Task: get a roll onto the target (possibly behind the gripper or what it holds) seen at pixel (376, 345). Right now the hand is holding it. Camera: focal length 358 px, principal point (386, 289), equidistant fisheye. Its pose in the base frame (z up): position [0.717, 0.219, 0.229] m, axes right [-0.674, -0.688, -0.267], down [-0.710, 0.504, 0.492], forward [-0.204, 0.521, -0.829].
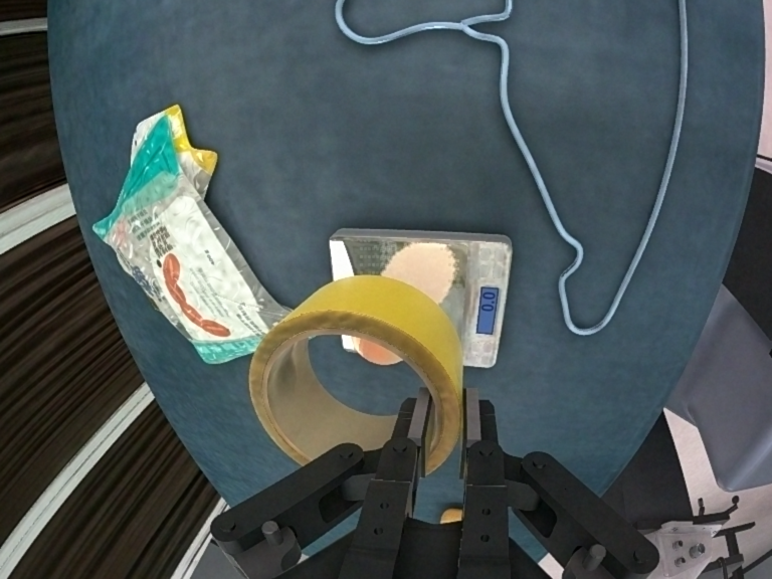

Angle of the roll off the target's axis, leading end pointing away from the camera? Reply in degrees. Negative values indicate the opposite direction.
12.7

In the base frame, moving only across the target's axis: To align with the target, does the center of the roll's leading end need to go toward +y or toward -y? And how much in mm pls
3.1 mm +y

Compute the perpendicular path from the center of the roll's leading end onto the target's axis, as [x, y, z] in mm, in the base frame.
[0.5, 3.1, 0.0]

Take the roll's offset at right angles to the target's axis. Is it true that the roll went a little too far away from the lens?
No

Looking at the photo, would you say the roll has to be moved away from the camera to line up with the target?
Yes

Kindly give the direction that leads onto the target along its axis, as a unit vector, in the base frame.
[0.00, 0.00, -1.00]
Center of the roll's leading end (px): (373, 360)
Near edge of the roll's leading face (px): (408, 283)
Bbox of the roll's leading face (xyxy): [292, 275, 462, 428]
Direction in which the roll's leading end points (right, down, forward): [0.20, -0.31, 0.93]
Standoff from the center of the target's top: 15.0 mm
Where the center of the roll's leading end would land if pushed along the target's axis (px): (380, 344)
